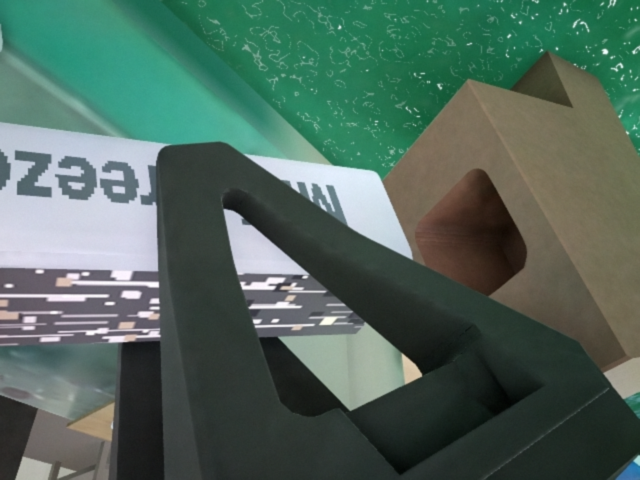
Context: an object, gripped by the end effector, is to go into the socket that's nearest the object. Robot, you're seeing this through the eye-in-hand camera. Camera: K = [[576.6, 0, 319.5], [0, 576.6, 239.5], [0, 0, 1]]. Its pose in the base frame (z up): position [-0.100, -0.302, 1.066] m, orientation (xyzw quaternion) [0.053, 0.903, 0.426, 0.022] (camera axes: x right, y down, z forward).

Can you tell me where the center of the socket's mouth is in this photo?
(465, 243)
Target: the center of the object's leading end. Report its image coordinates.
(362, 253)
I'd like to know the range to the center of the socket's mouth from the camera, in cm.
16.3 cm
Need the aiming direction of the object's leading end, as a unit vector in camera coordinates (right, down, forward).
[0.87, 0.05, 0.49]
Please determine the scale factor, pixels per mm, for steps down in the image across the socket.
3.6
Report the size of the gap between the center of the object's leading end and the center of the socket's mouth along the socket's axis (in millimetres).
35.3 mm
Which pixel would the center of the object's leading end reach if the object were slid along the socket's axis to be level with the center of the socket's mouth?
(466, 258)
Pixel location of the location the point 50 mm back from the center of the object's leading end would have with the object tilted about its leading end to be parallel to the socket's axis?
(156, 244)
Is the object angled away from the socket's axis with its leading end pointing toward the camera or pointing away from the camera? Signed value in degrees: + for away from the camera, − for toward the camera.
-4
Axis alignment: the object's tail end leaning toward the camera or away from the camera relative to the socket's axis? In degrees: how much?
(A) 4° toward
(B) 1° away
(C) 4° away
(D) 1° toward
C
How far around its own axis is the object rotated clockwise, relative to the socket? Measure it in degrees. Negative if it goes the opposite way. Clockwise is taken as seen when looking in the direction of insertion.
-3
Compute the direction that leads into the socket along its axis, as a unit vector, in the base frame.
[-0.79, 0.54, -0.30]
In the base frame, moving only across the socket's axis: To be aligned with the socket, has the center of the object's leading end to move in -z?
Yes
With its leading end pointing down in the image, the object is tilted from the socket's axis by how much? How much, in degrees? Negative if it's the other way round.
0
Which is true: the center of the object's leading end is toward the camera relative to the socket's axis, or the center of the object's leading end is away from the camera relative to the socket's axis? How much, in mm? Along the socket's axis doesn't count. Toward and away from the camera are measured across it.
Toward, 0.5 mm
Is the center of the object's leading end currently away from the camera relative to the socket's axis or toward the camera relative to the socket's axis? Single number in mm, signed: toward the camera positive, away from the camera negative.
0.5
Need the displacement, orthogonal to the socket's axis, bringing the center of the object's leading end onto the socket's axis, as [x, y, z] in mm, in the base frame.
[-0.2, -2.2, -3.3]
